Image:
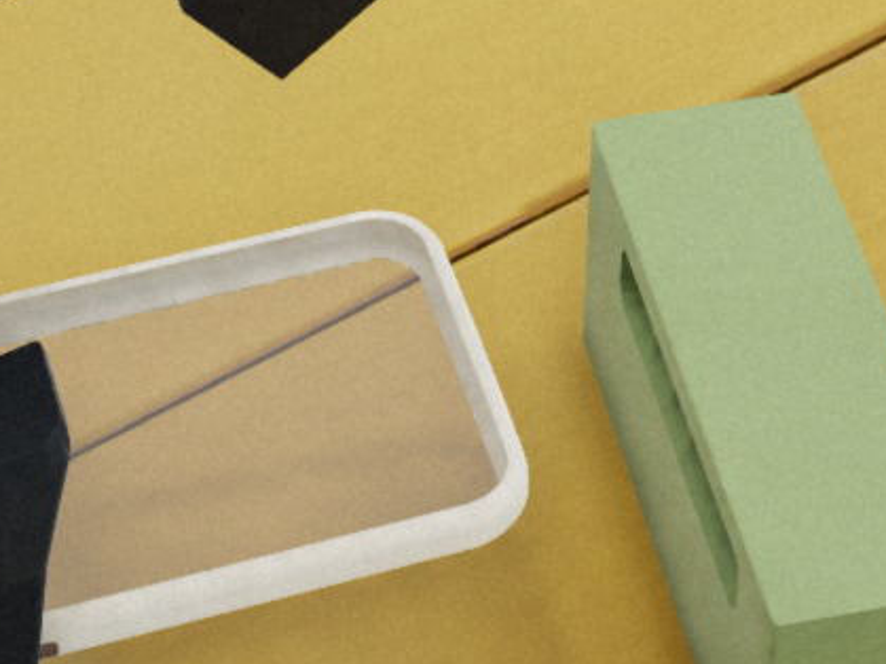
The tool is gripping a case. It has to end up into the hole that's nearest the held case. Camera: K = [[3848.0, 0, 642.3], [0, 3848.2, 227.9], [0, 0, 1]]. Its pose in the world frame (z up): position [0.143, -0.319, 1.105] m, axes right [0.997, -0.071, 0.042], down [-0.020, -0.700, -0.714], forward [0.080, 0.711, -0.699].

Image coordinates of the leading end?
(484, 356)
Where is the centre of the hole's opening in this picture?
(676, 425)
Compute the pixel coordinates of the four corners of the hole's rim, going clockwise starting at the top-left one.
(622, 242), (739, 566), (734, 619), (619, 296)
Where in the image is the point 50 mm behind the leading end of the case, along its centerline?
(200, 426)
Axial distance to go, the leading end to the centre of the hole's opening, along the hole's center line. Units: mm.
33.9 mm
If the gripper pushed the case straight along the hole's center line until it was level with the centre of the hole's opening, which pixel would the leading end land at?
(675, 326)
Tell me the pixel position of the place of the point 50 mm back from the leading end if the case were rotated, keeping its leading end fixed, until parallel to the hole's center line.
(196, 402)
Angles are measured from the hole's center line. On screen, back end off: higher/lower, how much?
Lower, 5°
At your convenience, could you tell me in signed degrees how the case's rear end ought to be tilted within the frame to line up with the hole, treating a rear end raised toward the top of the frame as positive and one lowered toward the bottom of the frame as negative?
+5°
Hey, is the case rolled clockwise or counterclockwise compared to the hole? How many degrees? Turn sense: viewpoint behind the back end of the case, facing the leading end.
0°
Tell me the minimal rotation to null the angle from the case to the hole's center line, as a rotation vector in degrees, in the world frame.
[-1, 4, -3]
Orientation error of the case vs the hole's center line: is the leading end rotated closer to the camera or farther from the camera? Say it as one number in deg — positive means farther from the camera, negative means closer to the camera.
-1
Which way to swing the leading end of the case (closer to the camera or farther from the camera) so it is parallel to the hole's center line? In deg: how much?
Farther, 1°
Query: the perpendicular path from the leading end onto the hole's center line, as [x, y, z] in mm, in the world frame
[0.8, -4.4, -20.4]
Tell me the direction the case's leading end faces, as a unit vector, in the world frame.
[0.97, 0.24, 0.06]
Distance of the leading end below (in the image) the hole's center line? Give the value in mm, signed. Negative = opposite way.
-17.0
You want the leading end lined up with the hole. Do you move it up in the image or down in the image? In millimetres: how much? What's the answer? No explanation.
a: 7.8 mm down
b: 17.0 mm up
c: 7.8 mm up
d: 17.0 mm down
d
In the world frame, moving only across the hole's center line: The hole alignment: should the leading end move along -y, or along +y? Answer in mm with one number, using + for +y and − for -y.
-4.4
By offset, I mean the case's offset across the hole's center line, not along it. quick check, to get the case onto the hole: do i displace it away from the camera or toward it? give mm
away from the camera, 12.2 mm
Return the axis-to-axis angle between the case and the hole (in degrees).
5°
